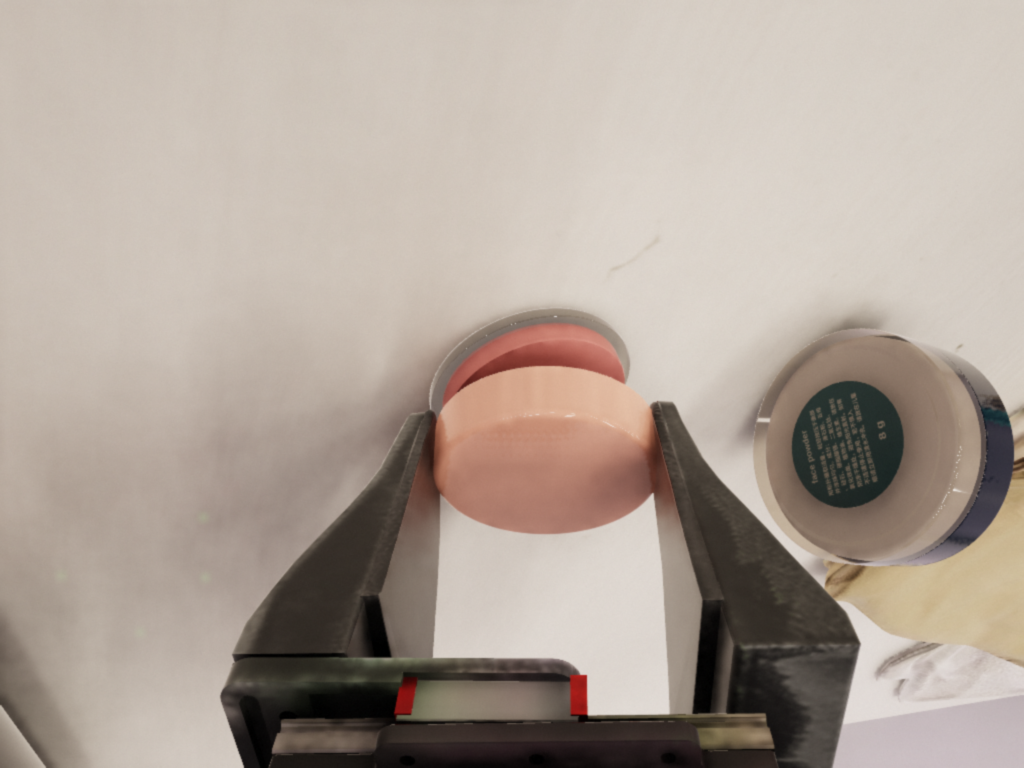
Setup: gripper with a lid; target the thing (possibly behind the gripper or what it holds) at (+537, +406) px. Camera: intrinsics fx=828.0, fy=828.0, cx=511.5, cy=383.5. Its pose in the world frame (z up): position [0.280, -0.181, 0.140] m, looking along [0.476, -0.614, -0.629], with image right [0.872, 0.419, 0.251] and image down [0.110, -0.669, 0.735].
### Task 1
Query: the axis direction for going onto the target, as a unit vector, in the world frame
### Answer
[0.00, 0.00, -1.00]

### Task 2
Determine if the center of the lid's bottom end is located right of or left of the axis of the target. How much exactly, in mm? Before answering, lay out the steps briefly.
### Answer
Leading end at (545, 436), target at (537, 406)
Gap along the axis ≈ 9.7 mm
Pushed straight on, it lands at (535, 407)
Its miss has a component of 2.8 px left
Scale that way ≈ 3.83 px/mm
Offset = 2.8 / 3.83 = 0.7 mm
Answer: 0.7 mm left

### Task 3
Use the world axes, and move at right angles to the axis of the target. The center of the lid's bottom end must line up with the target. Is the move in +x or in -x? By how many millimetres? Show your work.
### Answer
Move right ≈ 0.7 mm, along [0.78, 0.63, 0.00]
Move away from the camera ≈ -0.2 mm, along [0.63, -0.78, 0.00]
x: 0.7 × 0.78 + -0.2 × 0.63 = 0.4 mm
Answer: 0.4 mm +x

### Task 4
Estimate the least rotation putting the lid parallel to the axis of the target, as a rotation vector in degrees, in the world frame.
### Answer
[-8, 13, 0]

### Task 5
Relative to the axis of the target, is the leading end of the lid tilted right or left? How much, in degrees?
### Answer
15° right

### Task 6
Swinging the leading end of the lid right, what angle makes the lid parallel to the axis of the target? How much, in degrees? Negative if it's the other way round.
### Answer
-15
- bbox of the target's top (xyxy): [446, 339, 626, 462]
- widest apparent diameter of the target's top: 185 px
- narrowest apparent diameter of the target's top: 111 px
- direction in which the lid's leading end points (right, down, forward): [0.01, -0.78, 0.63]
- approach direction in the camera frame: [-0.25, -0.74, 0.63]
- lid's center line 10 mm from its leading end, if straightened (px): (556, 467)
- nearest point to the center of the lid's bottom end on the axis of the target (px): (548, 434)
